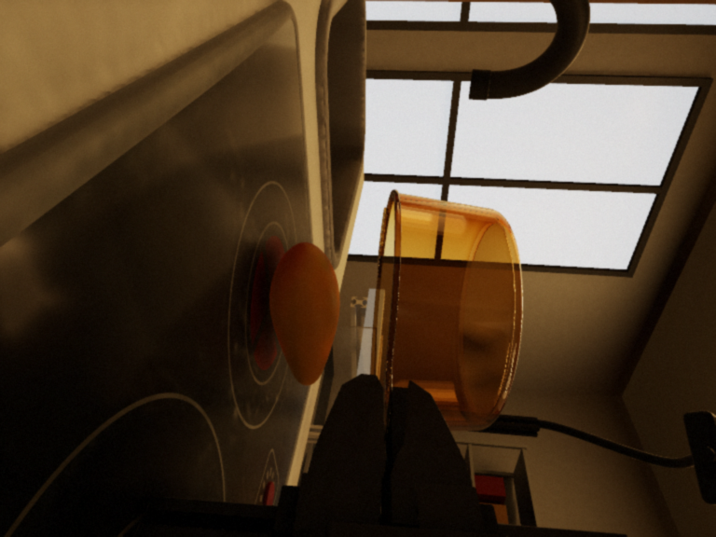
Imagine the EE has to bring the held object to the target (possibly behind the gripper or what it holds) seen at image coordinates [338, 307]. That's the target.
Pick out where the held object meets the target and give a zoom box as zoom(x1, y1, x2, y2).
zoom(220, 130, 610, 520)
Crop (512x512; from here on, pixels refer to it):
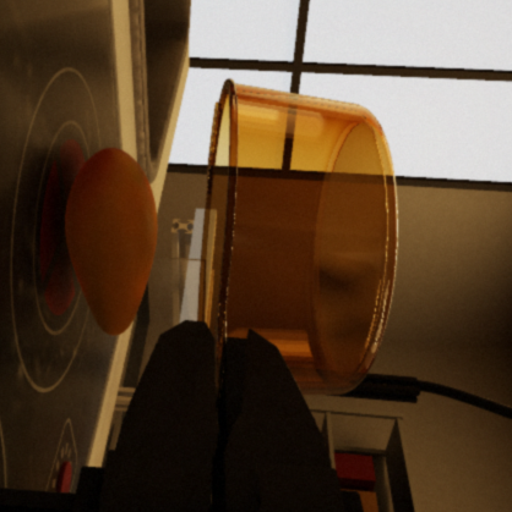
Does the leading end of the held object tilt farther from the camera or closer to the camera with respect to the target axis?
closer
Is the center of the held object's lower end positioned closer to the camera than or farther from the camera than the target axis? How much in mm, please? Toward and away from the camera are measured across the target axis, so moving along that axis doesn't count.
Hard to tell from this view: somewhere between 8.0 mm closer and 4.0 mm farther. I'd look again from closer, or from another side.
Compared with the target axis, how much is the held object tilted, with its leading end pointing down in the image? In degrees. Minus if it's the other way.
-1
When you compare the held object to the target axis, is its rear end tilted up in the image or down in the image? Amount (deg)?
1° down
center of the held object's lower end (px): (210, 235)
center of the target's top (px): (155, 233)
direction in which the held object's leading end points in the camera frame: [-1.00, -0.09, -0.01]
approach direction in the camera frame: [-0.99, -0.06, 0.09]
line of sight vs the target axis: 83°
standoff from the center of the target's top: 15.9 mm
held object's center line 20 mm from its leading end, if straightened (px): (284, 239)
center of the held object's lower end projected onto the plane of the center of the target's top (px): (153, 231)
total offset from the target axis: 5.7 mm
